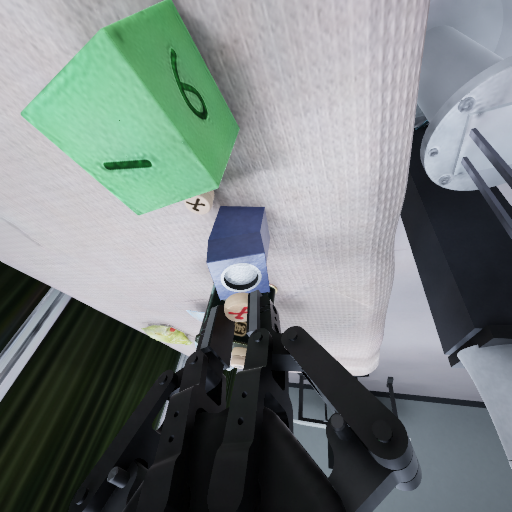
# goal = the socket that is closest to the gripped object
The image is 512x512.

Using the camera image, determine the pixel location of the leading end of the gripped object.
[241, 301]
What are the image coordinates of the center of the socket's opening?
[241, 278]
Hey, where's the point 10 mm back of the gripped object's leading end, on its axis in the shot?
[242, 313]
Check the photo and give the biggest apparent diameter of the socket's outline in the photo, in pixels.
35 px
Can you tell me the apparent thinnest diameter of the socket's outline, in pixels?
24 px
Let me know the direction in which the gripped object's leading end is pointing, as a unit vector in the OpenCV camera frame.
[-0.11, -0.68, 0.73]
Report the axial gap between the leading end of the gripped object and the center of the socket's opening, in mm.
27.1 mm
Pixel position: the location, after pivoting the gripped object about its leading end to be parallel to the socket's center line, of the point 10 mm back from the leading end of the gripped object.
[242, 313]
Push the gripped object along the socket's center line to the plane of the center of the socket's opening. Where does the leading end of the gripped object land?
[239, 275]
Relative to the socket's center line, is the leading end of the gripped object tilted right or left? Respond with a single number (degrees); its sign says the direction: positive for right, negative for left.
0
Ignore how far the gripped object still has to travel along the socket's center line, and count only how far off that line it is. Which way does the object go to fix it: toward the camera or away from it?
Away from the camera, 3.5 mm.
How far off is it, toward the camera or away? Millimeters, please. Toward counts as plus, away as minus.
+3.5 mm
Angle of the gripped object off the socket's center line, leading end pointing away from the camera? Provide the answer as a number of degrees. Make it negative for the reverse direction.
-3
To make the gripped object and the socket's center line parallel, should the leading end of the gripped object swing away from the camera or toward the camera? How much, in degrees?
away, 3°
